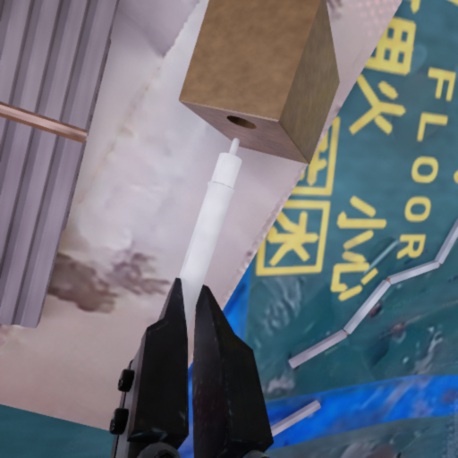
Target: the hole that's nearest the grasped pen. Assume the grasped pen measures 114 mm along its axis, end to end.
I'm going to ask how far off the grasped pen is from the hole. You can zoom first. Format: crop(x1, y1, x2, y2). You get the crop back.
crop(150, 80, 320, 250)
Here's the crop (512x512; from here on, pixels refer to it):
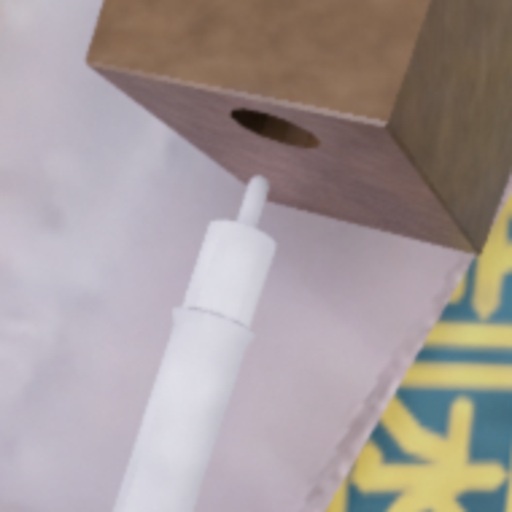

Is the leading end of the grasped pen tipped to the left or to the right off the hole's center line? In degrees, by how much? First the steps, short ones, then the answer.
Leading end at (261, 176)
30 mm back along its center line: (193, 385)
If it were straight, that would be at (192, 386)
The difference has a component of 1.4 px to the right
At about 7.32 px/mm, that's 1.4 / 7.32 = 0.2 mm
Its tail end leans asin(0.2 / 30) = 0° that way
Final answer: 0°

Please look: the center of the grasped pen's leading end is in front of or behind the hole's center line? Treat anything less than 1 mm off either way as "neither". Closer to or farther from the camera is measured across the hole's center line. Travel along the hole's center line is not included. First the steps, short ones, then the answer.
Leading end at (261, 176), hole at (275, 129)
Gap along the axis ≈ 5.3 mm
Pushed straight in, it lands at (274, 138)
Its miss has a component of 9.0 px away from the viewer
Scale that way ≈ 1.8 px/mm
Offset = 9.0 / 1.8 = 5.0 mm
Final answer: Behind

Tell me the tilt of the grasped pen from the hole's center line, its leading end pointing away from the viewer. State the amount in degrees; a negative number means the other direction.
+9
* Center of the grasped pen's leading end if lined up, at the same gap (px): (261, 169)
